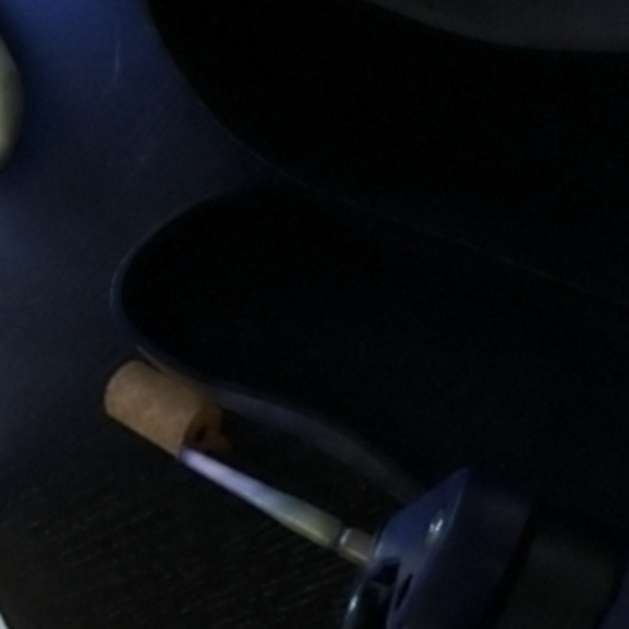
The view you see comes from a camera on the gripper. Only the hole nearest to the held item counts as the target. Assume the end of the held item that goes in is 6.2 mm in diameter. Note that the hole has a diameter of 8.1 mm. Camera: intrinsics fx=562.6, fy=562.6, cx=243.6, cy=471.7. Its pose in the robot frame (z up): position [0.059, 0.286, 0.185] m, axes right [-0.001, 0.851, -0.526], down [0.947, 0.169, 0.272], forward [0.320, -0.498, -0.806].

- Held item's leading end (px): [181, 453]
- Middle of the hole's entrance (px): [201, 433]
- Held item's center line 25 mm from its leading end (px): [243, 486]
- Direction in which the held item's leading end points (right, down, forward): [-0.84, -0.44, 0.31]
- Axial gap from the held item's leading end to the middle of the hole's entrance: 1.2 mm
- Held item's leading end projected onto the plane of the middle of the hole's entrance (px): [179, 451]
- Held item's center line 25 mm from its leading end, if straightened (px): [240, 489]

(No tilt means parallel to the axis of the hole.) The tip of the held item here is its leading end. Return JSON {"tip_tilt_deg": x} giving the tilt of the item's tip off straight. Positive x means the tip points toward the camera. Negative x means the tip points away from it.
{"tip_tilt_deg": 3}

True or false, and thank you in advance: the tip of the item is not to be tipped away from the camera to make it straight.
False

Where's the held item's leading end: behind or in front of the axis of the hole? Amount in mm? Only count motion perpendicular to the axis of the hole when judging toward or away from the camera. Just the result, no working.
7.5 mm in front

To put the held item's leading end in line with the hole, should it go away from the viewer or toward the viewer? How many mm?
7.5 mm away

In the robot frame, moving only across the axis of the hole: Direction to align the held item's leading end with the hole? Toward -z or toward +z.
-z

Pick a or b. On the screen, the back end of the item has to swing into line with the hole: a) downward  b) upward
a

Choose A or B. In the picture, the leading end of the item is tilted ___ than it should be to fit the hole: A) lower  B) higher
A

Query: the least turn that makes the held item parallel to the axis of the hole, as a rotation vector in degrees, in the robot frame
[4, -1, -1]

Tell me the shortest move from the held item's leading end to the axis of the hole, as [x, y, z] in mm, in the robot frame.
[-4.1, 1.5, -11.3]
